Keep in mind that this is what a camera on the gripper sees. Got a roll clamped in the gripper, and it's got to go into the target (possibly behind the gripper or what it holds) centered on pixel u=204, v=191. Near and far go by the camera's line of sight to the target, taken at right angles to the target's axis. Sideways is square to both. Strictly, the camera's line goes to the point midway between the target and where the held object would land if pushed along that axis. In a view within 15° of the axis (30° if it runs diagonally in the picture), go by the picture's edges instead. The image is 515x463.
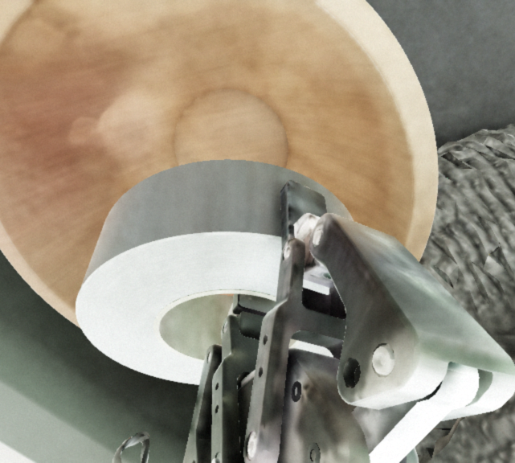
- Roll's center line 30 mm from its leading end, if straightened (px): [222, 292]
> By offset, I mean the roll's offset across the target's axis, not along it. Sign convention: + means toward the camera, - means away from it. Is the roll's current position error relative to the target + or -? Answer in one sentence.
The error is -.
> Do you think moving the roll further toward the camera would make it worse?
No
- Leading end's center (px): [233, 262]
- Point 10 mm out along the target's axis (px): [201, 196]
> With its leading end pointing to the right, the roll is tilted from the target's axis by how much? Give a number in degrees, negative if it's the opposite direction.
-15
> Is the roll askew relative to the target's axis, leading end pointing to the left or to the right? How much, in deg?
Left, 15°
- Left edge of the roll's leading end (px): [102, 231]
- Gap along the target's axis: 65.1 mm
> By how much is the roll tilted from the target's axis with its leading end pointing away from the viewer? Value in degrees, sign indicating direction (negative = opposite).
-12
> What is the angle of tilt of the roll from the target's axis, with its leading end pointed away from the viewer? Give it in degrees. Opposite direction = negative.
-12
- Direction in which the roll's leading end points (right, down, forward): [-0.03, -0.73, 0.68]
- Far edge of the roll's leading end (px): [193, 320]
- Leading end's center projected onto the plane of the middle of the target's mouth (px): [248, 214]
